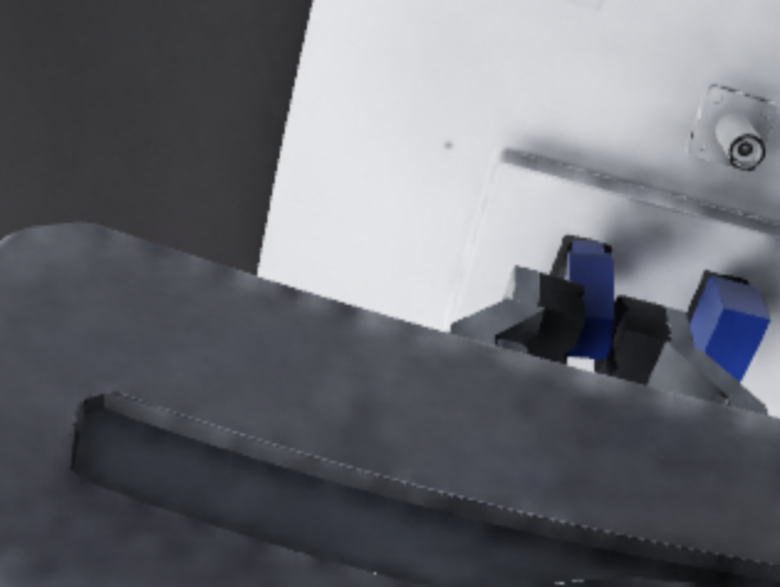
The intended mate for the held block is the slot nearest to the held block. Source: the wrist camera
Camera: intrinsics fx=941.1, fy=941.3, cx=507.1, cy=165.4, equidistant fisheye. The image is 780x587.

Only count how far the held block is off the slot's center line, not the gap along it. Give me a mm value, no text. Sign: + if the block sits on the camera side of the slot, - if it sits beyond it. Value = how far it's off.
4.7

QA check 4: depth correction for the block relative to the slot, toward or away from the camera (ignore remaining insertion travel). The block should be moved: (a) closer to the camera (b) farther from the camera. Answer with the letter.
b

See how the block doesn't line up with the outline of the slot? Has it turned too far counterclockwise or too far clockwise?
counterclockwise

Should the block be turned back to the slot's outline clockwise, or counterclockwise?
clockwise

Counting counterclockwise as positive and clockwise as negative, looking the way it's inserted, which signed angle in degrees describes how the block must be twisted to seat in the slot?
-12°

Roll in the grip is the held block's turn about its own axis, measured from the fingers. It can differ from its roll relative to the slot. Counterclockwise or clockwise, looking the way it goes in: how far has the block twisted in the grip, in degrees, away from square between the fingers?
counterclockwise, 13 degrees

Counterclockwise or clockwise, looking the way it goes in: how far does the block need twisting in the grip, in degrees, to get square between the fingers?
clockwise, 13 degrees

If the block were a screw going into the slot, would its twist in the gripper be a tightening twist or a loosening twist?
It would be a loosening twist of 13 degrees.

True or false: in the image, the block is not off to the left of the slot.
True

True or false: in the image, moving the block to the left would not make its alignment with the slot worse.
True

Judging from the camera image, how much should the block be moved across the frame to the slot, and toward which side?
2.6 mm toward the left
